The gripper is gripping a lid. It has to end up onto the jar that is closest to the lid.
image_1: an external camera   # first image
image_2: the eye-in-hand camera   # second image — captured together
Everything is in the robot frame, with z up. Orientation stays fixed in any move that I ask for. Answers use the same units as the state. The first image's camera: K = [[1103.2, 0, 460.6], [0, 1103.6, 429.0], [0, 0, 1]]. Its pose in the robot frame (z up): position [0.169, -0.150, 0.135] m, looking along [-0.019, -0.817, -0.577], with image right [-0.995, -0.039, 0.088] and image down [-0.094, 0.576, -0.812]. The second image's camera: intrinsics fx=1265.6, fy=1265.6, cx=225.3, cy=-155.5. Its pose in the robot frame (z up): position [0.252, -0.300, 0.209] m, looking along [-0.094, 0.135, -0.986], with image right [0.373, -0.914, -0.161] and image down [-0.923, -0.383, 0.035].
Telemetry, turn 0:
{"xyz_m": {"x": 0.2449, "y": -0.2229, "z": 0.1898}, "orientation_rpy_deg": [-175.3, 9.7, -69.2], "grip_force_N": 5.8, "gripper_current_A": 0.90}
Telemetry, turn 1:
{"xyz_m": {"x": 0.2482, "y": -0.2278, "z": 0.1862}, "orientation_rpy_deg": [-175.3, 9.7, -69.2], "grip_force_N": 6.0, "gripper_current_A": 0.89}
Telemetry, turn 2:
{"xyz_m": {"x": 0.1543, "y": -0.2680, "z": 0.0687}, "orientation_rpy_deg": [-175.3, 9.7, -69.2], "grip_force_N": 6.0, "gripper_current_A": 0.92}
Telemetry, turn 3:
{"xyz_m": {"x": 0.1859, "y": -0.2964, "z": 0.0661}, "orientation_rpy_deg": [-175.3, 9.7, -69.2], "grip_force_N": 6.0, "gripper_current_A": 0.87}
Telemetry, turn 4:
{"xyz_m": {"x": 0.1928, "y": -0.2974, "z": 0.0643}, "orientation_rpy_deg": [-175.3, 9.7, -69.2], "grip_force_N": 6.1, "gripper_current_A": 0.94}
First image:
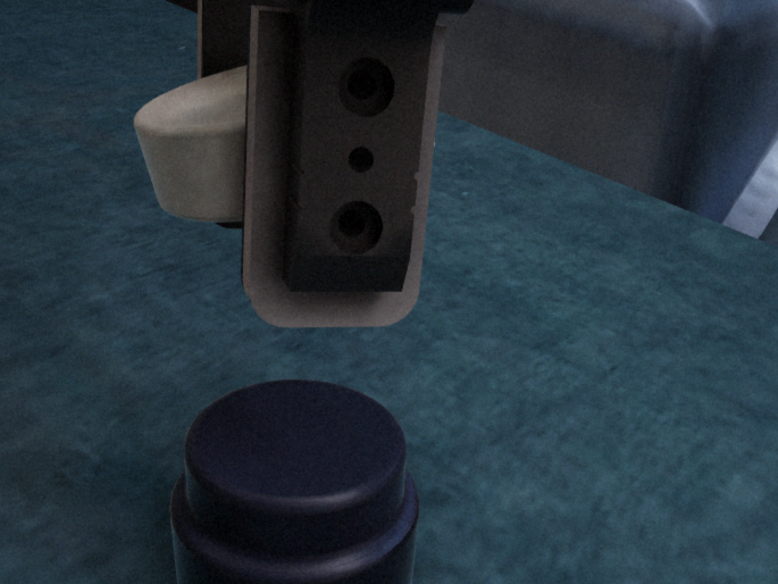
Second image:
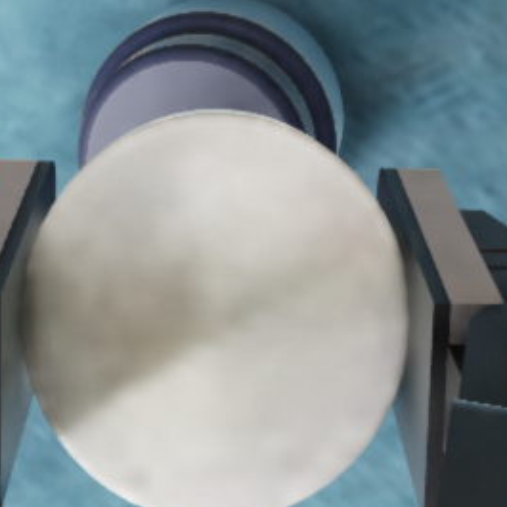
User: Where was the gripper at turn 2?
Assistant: {"x": 0.1543, "y": -0.2680, "z": 0.0687}

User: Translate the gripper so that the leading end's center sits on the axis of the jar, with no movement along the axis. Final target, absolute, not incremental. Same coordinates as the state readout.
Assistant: {"x": 0.1912, "y": -0.2868, "z": 0.0643}

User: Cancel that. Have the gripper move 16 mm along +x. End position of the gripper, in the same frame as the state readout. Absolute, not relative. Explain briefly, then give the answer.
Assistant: Now at {"x": 0.1928, "y": -0.2974, "z": 0.0643}
Move by {"x": 0.0160, "y": 0.0000, "z": 0.0000}
x: 0.1928 + 0.0160 = 0.2088
y: -0.2974 + 0.0000 = -0.2974
z: 0.0643 + 0.0000 = 0.0643
Answer: {"x": 0.2088, "y": -0.2974, "z": 0.0643}
